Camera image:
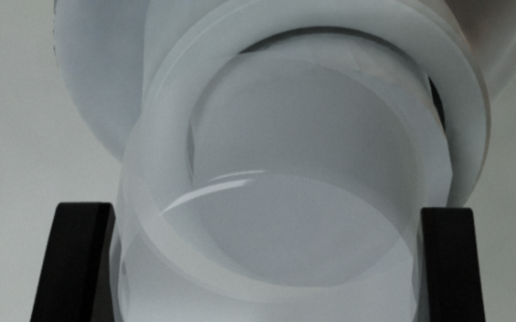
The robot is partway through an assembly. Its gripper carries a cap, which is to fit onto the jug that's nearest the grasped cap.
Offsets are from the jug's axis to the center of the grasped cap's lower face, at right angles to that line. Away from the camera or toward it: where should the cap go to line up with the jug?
Away from it
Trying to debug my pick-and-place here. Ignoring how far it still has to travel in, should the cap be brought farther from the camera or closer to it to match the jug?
Farther
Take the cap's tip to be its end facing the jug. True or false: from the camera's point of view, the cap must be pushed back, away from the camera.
True
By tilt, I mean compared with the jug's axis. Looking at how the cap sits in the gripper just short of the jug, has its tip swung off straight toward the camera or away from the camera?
Its tip has swung 3.1° toward the camera.
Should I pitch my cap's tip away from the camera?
Yes.
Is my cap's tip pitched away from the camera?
No.
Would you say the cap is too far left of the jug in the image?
Yes
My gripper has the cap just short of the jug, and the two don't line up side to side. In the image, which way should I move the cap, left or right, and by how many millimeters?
Right, 7.5 mm
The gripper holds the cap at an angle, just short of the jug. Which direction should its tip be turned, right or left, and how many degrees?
Left, 4.0 degrees
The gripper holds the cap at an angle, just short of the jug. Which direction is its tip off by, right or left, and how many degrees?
Right, 4.0 degrees
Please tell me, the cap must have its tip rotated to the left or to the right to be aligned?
To the left.
